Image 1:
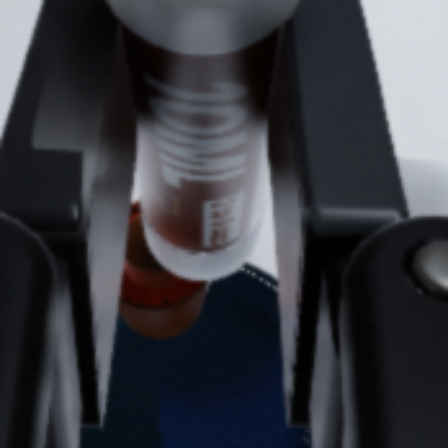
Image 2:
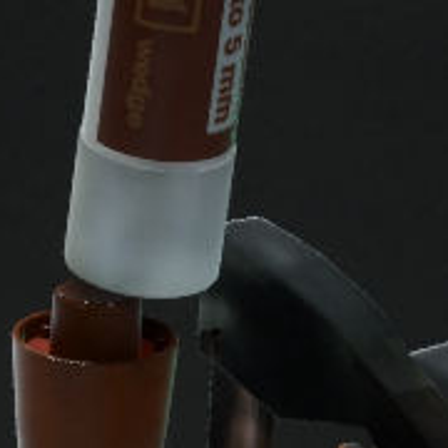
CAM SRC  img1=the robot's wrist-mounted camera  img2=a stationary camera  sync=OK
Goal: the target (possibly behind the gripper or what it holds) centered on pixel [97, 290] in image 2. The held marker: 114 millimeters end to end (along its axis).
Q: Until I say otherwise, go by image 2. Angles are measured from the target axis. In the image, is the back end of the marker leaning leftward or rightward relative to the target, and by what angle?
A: Rightward, 4.2°

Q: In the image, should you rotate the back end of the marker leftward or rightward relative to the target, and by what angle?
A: Leftward, 4.2°

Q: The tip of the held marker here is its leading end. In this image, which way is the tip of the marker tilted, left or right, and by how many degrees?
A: Left, 4.2 degrees

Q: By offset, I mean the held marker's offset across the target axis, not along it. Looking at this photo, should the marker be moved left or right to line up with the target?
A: It should be moved left.

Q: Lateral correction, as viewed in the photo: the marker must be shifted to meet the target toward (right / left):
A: Left

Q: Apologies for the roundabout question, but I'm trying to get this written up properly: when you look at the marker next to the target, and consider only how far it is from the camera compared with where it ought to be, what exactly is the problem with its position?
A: It's too far from the camera

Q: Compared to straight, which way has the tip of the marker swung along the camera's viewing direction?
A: Away from the camera

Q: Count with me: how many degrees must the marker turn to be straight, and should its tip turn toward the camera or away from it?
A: 5.7 degrees, toward the camera.
